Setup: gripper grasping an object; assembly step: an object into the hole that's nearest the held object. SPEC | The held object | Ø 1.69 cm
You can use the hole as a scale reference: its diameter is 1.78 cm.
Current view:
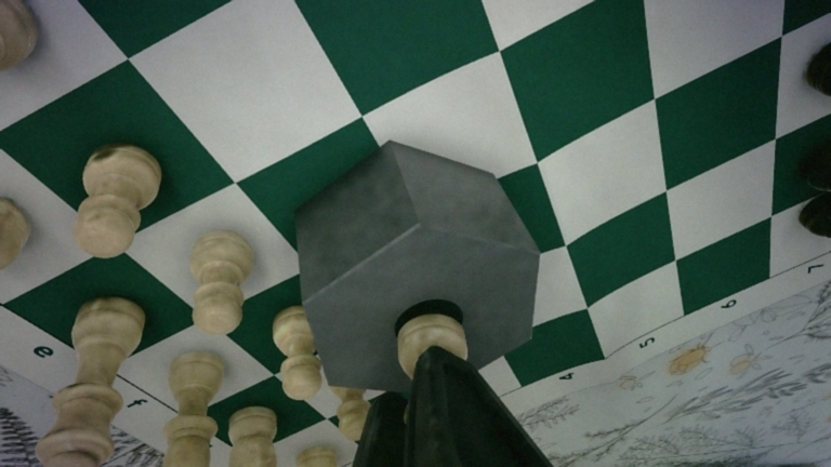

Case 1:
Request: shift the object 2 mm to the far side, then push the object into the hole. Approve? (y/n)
No. That move goes the wrong way. Tilt the object's tail end 8 deg right and 7 deg to the far side, pivoting on its leading end. Shift the object 2 mm to the near side. Then push it straight in.
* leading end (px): (431, 337)
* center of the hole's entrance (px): (429, 324)
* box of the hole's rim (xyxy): [394, 299, 462, 347]
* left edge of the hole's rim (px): (395, 334)
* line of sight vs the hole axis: 51 deg
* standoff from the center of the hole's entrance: 2 mm
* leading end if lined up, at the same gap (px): (431, 330)
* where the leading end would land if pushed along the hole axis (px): (429, 330)
